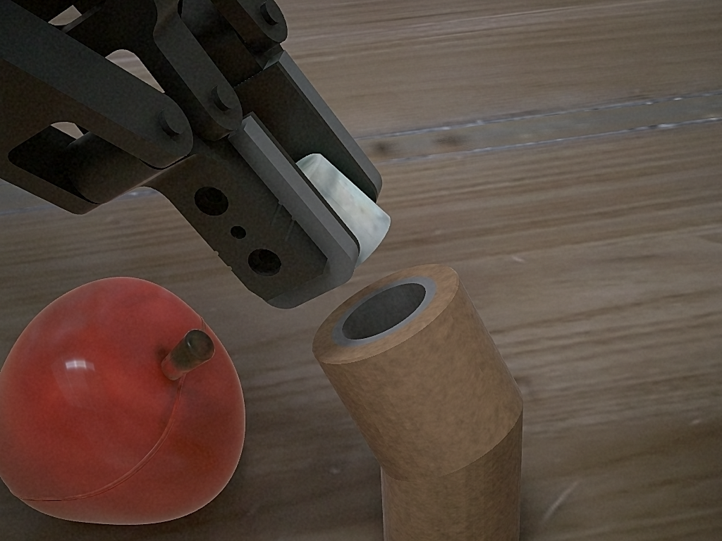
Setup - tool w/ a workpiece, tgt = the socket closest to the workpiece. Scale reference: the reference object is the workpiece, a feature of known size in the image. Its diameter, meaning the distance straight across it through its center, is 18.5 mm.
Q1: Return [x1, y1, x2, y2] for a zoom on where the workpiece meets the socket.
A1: [280, 140, 510, 370]
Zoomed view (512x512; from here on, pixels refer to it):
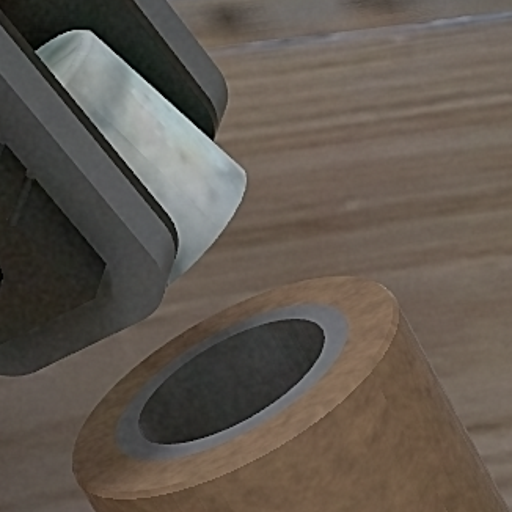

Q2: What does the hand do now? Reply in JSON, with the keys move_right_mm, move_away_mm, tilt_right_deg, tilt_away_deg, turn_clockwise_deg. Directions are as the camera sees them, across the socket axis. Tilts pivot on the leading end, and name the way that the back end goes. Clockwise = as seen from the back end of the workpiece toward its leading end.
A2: {"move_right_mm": -1.6, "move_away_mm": 0.3, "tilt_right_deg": 14, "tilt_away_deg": -1, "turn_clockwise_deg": 0}

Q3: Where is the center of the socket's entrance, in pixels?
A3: (230,380)

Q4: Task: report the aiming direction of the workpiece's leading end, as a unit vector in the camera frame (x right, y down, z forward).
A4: [0.67, 0.67, 0.33]

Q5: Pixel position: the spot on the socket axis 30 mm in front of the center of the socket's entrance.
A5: (79,114)

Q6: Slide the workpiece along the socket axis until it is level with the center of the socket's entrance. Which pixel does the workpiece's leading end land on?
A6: (246,373)
